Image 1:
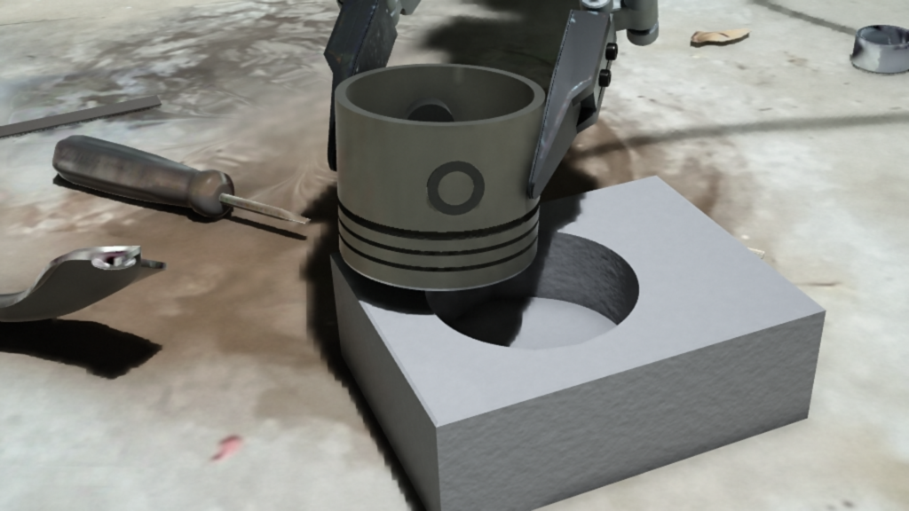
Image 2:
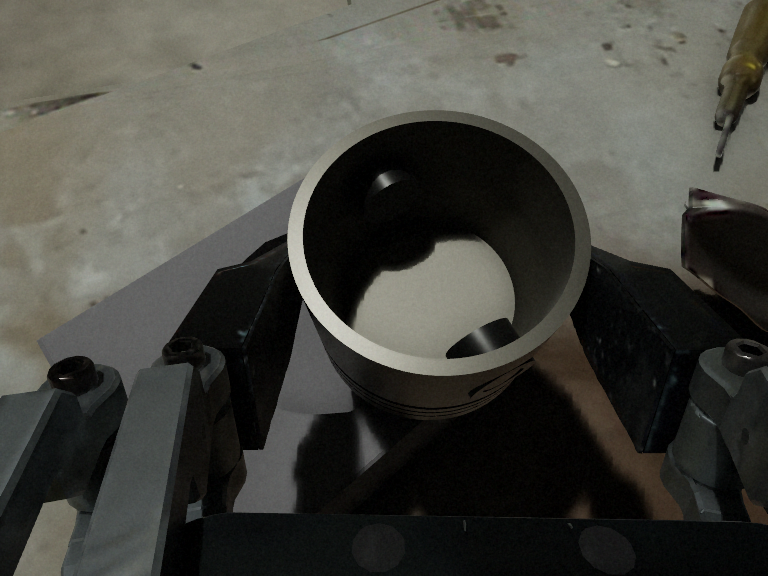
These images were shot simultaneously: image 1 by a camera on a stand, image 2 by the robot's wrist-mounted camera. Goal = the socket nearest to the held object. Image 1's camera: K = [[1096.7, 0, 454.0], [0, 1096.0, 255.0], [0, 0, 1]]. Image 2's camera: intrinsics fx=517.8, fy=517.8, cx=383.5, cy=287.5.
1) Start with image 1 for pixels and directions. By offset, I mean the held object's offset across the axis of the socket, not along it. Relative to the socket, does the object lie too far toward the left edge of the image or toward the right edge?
It lies too far toward the left edge.
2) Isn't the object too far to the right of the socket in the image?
No
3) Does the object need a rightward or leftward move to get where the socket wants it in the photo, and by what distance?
Rightward, 28.2 mm
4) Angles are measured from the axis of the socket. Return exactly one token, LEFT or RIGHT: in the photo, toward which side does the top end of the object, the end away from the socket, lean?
RIGHT
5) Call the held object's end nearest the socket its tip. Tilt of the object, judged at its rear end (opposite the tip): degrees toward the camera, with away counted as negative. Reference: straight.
-6°
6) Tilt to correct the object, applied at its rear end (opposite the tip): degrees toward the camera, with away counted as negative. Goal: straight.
6°
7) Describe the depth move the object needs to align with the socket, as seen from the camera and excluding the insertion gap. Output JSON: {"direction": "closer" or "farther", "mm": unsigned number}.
{"direction": "closer", "mm": 13.5}
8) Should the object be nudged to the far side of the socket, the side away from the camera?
No
